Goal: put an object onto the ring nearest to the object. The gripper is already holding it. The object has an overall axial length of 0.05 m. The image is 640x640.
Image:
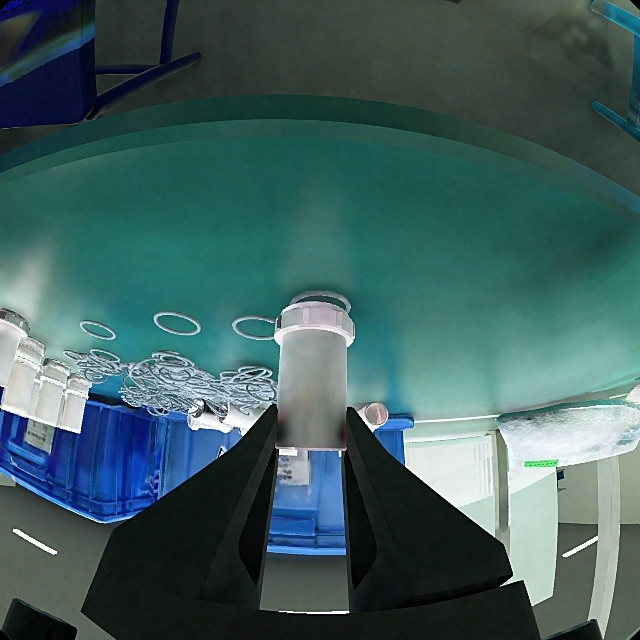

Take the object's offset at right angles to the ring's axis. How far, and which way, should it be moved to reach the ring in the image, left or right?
2.0 mm right
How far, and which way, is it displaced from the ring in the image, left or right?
2.0 mm left
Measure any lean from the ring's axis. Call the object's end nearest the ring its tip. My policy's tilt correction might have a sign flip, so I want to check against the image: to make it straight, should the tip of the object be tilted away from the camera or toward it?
The tip should be tilted away from the camera.
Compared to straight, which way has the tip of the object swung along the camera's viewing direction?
Toward the camera
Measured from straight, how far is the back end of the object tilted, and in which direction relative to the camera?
2°, away from the camera
